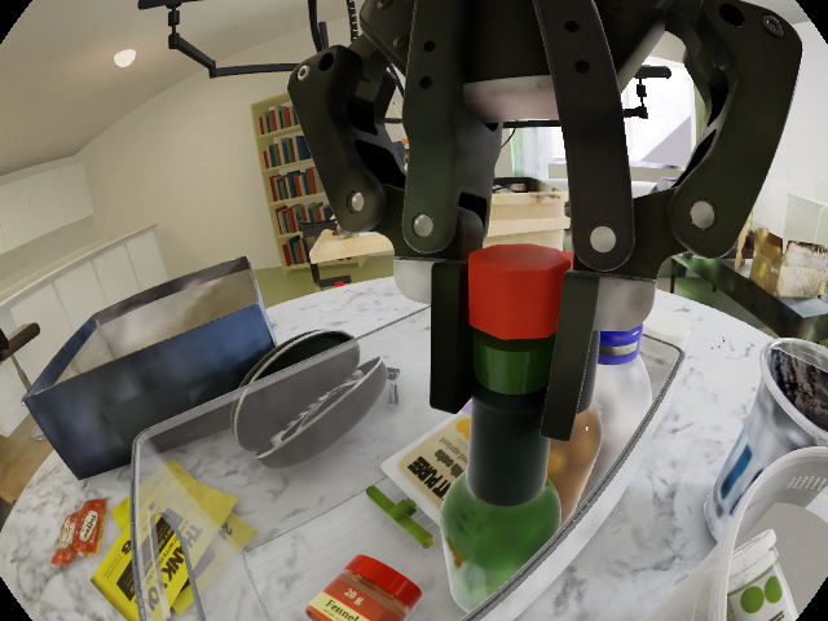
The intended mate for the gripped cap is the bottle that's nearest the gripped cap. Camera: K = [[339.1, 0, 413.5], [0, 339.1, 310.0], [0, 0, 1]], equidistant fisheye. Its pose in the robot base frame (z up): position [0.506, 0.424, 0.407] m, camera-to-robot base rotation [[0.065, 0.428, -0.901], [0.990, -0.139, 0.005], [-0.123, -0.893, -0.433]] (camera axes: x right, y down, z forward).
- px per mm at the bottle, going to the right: 4.2
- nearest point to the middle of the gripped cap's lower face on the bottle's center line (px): (515, 317)
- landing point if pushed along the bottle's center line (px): (518, 325)
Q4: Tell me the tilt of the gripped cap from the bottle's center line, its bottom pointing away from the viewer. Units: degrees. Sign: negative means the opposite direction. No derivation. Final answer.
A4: -1
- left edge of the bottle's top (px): (473, 327)
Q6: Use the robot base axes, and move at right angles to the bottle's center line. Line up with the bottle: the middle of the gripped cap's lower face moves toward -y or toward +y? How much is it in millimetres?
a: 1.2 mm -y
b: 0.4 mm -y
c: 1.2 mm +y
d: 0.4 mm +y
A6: a
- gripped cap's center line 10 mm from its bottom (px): (518, 274)
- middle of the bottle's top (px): (515, 328)
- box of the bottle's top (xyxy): [473, 309, 556, 352]
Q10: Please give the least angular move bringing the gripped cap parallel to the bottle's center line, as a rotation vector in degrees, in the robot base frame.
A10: [1, 1, 0]
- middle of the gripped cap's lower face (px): (518, 314)
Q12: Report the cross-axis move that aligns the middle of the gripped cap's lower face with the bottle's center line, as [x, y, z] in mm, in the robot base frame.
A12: [1.2, -1.2, 0.0]
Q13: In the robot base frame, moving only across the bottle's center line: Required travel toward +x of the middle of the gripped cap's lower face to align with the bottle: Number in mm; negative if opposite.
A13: 1.2
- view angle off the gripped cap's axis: 64°
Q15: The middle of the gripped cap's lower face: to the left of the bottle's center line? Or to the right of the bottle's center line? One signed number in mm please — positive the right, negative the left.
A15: 0.7
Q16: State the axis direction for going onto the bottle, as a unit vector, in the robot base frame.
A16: [0.00, 0.00, -1.00]
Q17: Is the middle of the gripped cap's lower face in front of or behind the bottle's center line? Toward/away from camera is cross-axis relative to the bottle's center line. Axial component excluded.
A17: behind
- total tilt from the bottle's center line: 1°
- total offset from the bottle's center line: 1.7 mm
